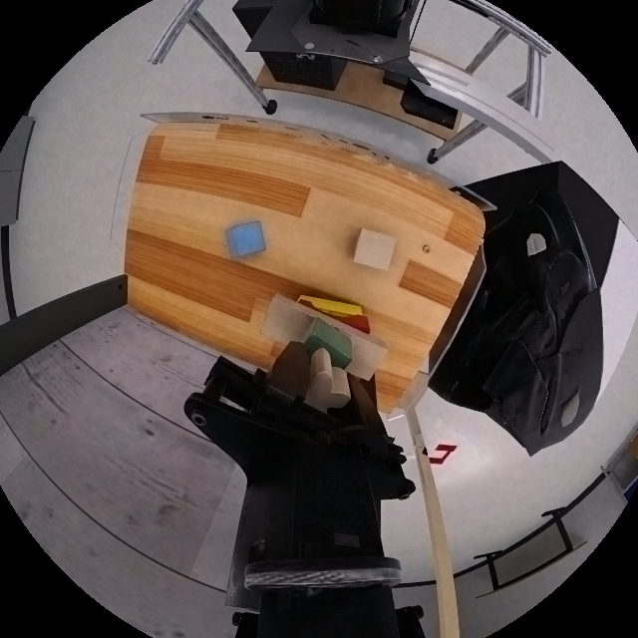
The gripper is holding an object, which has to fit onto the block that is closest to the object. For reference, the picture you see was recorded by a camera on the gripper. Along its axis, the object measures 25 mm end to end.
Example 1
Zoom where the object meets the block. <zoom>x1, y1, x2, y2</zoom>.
<zoom>250, 320, 370, 440</zoom>
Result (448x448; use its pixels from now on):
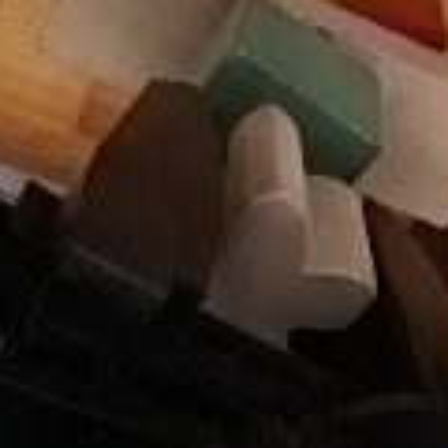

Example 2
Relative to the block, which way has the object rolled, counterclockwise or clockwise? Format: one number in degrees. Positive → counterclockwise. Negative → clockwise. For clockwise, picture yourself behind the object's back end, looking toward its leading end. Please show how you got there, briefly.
Across its leading end, its midline runs from (191, 235) to (322, 152)
Matched to the block, that would run from (210, 249) to (303, 135)
So it's rolled about 19° clockwise
Answer: -19

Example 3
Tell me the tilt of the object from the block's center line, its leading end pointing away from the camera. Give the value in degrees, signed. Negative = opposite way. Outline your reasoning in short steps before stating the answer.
Leading end at (255, 195)
20 mm back along its center line: (258, 274)
If it were straight, that would be at (239, 275)
The difference has a component of 3.8 px toward the camera
At about 5.82 px/mm, that's 3.8 / 5.82 = 0.7 mm
Its back end leans asin(0.7 / 20) = 2° that way, so its leading end points away from the camera
Answer: 2

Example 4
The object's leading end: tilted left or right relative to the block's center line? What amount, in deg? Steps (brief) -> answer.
Leading end at (255, 195)
20 mm back along its center line: (258, 274)
If it were straight, that would be at (239, 275)
The difference has a component of 19.0 px right
At about 7.54 px/mm, that's 19.0 / 7.54 = 2.5 mm
Its back end leans asin(2.5 / 20) = 7° that way, so its leading end points left
Answer: 7° left

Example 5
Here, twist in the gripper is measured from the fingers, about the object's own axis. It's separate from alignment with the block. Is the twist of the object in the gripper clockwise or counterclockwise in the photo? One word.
clockwise

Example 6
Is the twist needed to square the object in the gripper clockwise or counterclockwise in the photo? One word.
counterclockwise

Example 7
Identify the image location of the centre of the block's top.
(258, 166)

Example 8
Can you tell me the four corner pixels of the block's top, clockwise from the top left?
(234, 50), (386, 152), (279, 267), (137, 178)

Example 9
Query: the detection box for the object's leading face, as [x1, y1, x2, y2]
[141, 93, 367, 284]

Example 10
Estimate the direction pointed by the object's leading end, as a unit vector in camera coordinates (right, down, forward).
[-0.02, -0.34, 0.94]

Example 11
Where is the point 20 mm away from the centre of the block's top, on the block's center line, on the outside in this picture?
(243, 239)

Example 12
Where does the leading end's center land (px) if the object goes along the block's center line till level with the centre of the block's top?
(261, 166)
